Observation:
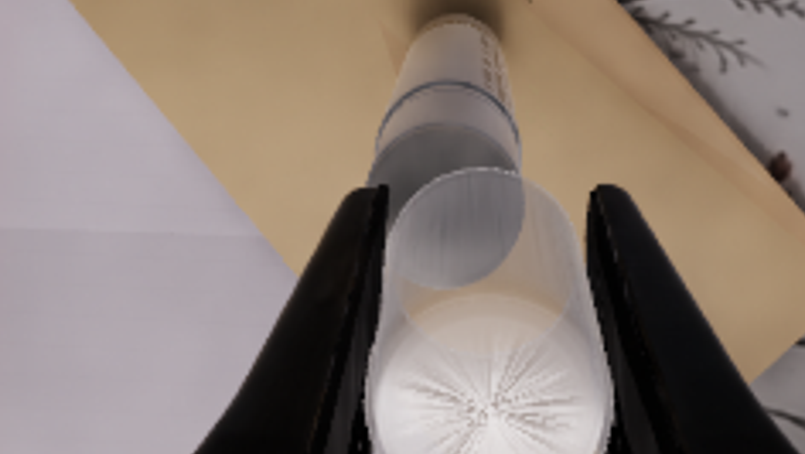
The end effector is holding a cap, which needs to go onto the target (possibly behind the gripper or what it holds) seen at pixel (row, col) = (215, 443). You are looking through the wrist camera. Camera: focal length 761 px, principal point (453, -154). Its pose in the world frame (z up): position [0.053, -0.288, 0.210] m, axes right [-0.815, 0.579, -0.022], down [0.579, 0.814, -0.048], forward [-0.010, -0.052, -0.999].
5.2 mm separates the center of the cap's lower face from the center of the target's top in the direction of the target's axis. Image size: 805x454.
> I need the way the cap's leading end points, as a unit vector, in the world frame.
[-0.05, -0.07, -1.00]
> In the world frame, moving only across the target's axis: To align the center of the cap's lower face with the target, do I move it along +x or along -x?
+x
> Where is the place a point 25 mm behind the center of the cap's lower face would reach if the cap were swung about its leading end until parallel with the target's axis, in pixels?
(487, 388)
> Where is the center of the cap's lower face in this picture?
(483, 263)
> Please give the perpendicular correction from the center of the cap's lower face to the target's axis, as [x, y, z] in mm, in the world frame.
[2.3, -6.4, 0.0]
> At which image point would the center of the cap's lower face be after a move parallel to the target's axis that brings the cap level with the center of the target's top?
(482, 244)
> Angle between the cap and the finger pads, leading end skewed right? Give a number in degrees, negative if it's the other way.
-0.1
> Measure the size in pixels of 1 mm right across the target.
7.1
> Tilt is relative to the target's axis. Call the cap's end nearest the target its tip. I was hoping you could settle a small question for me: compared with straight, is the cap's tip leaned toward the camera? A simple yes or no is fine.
Yes
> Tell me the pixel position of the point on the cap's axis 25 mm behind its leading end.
(489, 409)
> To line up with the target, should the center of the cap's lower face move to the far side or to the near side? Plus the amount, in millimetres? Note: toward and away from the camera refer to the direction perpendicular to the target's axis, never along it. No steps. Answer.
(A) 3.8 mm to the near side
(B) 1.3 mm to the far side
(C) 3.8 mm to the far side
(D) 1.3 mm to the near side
A
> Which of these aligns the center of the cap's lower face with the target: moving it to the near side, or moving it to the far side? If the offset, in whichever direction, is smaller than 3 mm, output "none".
Near side
